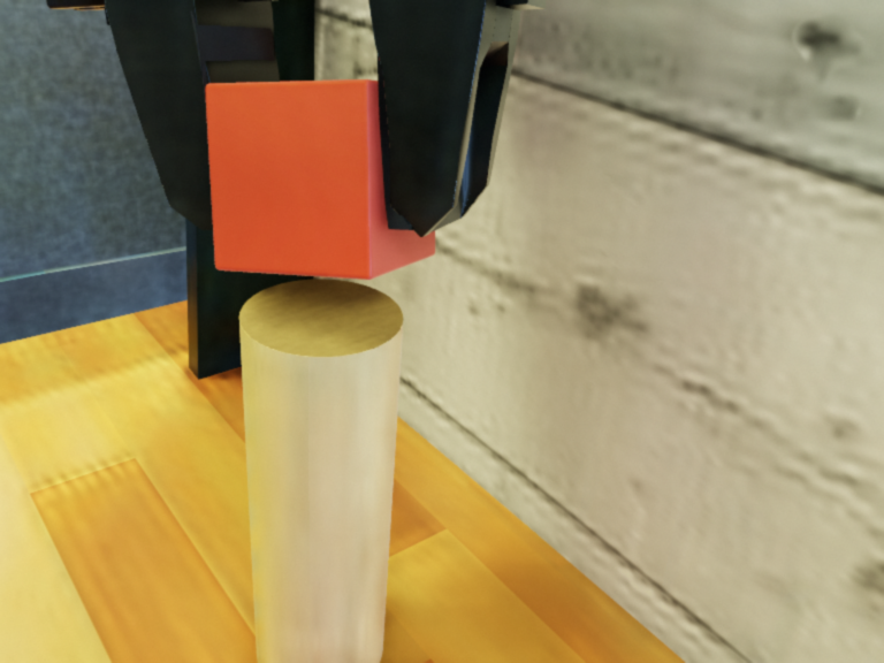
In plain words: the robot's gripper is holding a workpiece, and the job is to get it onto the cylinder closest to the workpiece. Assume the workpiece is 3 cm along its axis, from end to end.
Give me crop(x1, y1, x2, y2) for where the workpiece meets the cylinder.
crop(90, 60, 510, 480)
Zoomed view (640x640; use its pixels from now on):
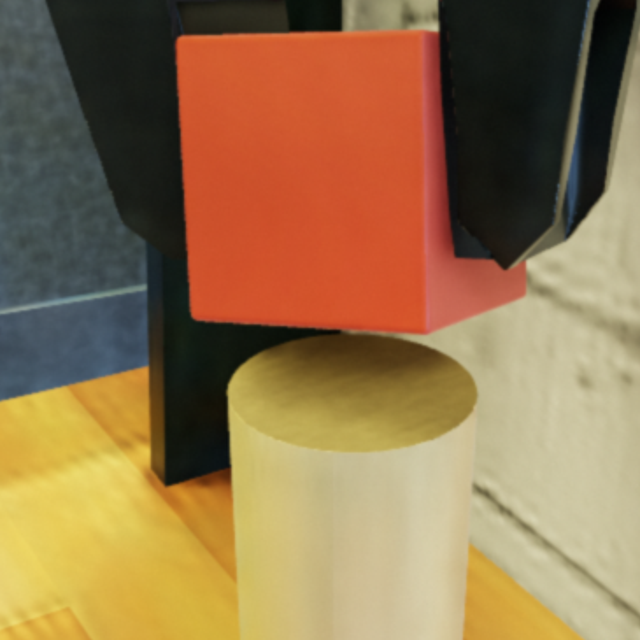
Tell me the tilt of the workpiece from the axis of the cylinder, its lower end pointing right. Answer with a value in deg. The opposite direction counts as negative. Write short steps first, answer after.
Lower end at (368, 309)
30 mm back along its center line: (359, 44)
If it were straight, that would be at (371, 52)
The difference has a component of 11.7 px left
At about 9.25 px/mm, that's 11.7 / 9.25 = 1.3 mm
Its top leans asin(1.3 / 30) = 2° that way, so its lower end points right
Final answer: 2
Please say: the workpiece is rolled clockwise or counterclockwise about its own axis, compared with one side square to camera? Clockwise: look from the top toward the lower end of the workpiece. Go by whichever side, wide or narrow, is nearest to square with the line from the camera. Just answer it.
clockwise
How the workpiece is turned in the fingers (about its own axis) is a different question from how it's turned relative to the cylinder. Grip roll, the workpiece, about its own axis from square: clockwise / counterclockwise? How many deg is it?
3° clockwise
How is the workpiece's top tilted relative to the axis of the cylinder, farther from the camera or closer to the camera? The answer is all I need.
farther
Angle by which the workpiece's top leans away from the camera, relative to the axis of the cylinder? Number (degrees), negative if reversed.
16
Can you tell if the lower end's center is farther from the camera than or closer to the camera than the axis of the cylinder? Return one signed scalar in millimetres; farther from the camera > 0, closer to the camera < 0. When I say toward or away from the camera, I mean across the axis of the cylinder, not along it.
4.8
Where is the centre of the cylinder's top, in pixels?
(354, 388)
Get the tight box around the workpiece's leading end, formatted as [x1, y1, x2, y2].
[188, 287, 527, 336]
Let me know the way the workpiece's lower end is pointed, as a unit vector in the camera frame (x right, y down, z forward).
[0.00, 0.97, 0.23]
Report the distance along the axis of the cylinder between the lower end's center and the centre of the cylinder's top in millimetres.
8.0 mm
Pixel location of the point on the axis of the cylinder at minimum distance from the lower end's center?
(355, 326)
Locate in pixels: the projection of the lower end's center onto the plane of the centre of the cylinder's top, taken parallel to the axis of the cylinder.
(367, 369)
